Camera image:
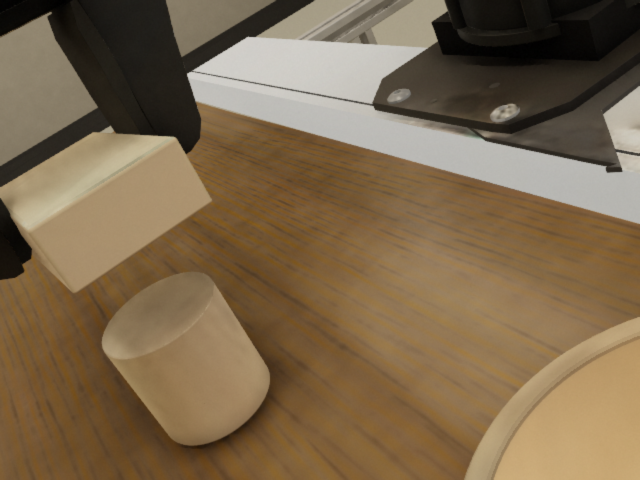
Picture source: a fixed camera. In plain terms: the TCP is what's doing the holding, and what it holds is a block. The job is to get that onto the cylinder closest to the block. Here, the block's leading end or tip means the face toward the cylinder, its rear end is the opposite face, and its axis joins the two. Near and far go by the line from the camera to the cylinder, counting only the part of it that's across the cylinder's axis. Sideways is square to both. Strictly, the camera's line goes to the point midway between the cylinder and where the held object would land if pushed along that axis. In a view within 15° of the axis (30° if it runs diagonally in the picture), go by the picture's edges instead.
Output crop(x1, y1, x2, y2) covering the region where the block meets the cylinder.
crop(0, 130, 330, 460)
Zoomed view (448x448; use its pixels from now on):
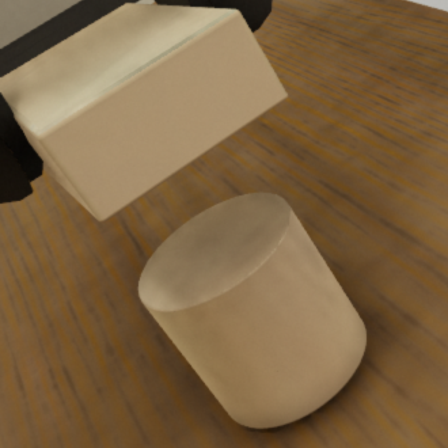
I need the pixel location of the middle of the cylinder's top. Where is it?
[213, 247]
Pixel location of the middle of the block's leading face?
[142, 130]
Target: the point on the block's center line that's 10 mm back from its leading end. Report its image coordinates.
[107, 77]
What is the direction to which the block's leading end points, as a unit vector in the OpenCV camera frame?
[0.43, 0.81, 0.39]
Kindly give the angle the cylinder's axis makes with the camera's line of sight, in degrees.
63
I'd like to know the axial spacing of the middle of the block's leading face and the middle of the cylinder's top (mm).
23.8
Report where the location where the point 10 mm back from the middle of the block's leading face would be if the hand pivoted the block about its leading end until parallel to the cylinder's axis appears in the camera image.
[107, 79]
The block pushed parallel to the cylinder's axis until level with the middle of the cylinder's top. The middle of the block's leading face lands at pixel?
[217, 240]
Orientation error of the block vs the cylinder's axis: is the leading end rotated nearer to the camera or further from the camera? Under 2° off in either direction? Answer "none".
nearer
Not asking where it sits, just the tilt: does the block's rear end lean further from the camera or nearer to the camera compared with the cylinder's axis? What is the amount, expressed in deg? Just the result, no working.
5° further
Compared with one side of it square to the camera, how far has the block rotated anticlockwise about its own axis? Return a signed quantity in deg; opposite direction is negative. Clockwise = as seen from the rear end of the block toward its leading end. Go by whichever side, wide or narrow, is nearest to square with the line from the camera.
8
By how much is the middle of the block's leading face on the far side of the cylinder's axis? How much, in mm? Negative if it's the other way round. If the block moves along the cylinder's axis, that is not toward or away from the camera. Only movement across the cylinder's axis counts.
1.3
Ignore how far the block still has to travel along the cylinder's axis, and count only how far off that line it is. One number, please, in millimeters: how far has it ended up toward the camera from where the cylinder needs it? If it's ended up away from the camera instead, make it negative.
-1.3 mm
